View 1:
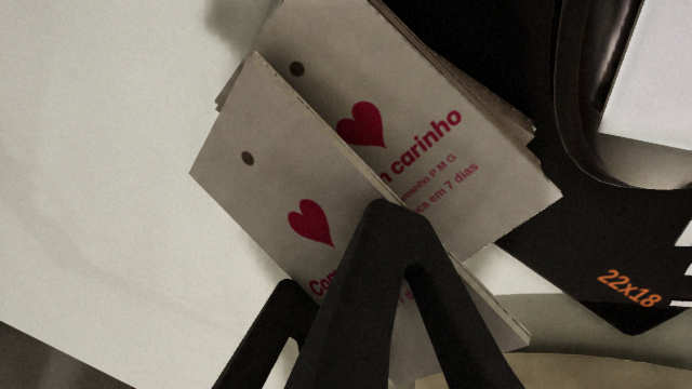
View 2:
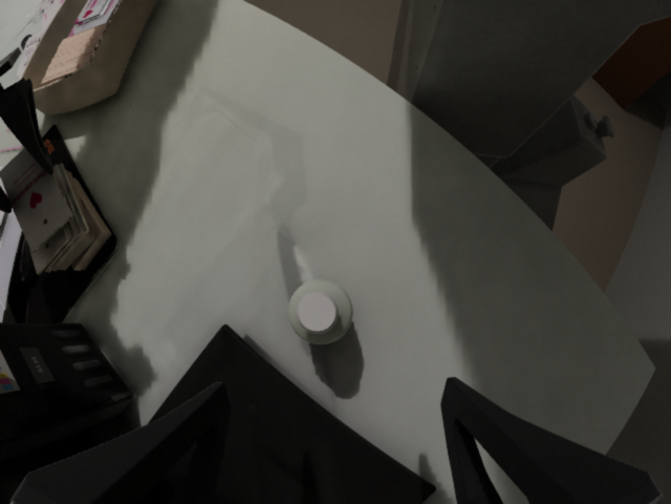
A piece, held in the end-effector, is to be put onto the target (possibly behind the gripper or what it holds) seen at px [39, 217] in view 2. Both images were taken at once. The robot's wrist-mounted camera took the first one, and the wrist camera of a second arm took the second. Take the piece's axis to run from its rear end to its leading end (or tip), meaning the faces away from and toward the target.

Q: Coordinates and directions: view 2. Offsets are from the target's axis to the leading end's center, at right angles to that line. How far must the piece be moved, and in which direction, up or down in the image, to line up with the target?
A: 17.7 mm down

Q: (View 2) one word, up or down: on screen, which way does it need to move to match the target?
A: down

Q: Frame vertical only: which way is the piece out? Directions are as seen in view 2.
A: Toward the top

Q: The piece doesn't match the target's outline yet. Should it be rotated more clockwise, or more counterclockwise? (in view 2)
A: It should be rotated more clockwise.

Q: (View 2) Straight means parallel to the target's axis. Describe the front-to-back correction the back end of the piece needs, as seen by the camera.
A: Leaning away from the camera

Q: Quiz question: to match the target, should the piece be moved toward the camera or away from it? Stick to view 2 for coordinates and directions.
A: Away from it

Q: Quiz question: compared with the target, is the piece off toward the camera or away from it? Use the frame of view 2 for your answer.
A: Toward it
